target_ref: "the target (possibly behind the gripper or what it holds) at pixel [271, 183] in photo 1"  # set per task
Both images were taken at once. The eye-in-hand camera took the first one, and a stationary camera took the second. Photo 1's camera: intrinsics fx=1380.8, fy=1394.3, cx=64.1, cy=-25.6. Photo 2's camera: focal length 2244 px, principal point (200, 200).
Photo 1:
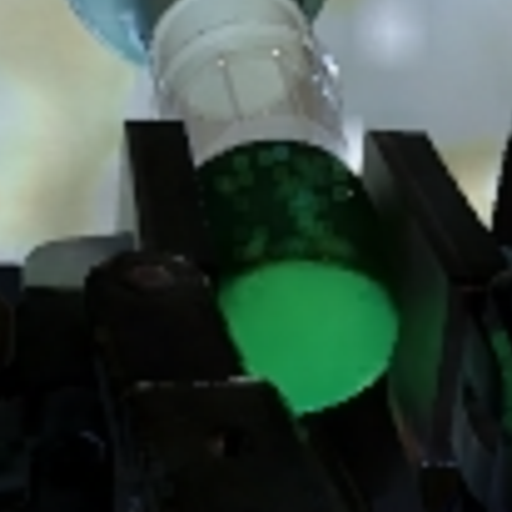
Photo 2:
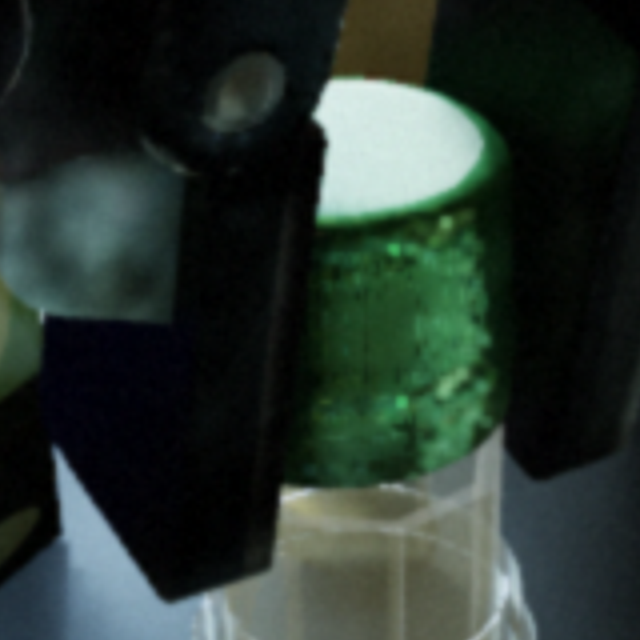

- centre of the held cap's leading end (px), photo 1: (266, 222)
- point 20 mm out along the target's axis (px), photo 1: (303, 294)
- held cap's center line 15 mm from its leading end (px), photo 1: (287, 308)
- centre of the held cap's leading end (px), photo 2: (335, 391)
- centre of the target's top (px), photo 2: (359, 446)
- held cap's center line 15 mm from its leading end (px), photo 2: (331, 207)
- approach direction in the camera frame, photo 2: [0.04, 0.87, 0.49]
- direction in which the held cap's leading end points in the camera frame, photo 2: [0.05, 0.89, 0.46]
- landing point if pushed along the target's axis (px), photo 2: (335, 416)
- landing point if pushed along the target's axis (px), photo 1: (263, 211)
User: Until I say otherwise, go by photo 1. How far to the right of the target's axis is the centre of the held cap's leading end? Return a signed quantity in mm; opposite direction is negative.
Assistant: -2
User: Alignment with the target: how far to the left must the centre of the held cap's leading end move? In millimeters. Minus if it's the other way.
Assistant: -2
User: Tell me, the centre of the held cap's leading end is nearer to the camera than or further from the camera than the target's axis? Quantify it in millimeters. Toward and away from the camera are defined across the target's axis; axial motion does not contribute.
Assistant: further, 4 mm
